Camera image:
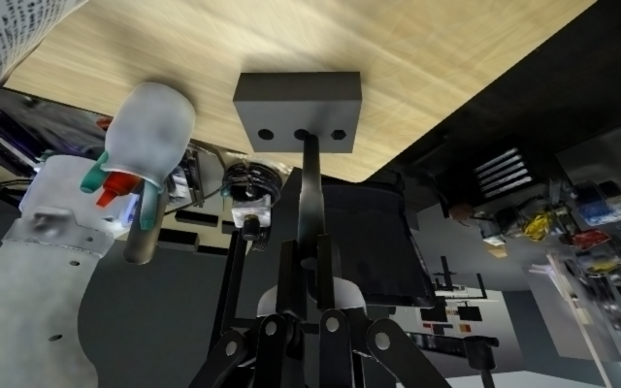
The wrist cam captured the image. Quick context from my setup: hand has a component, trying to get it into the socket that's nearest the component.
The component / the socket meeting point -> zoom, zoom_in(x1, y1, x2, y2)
zoom_in(280, 110, 380, 210)
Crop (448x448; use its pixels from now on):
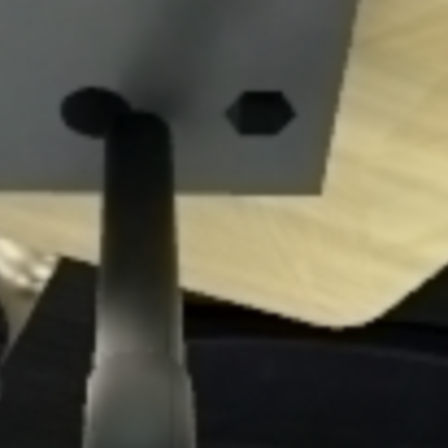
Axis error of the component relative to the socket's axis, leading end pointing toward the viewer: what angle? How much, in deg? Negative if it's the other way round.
-20
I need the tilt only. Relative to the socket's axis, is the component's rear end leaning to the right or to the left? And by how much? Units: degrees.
Right, 1°
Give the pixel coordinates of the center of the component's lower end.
[138, 139]
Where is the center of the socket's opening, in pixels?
[96, 113]
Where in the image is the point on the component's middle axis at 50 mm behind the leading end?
[139, 275]
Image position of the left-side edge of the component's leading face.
[104, 137]
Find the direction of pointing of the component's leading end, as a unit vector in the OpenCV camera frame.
[0.00, -0.68, 0.74]
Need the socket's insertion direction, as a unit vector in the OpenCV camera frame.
[0.05, -0.89, 0.46]
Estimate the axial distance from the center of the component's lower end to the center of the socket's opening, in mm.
7.4 mm
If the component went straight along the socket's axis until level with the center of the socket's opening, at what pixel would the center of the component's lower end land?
[140, 114]
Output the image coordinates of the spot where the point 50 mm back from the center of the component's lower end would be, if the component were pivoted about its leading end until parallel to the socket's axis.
[127, 334]
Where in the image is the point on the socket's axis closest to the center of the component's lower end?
[94, 139]
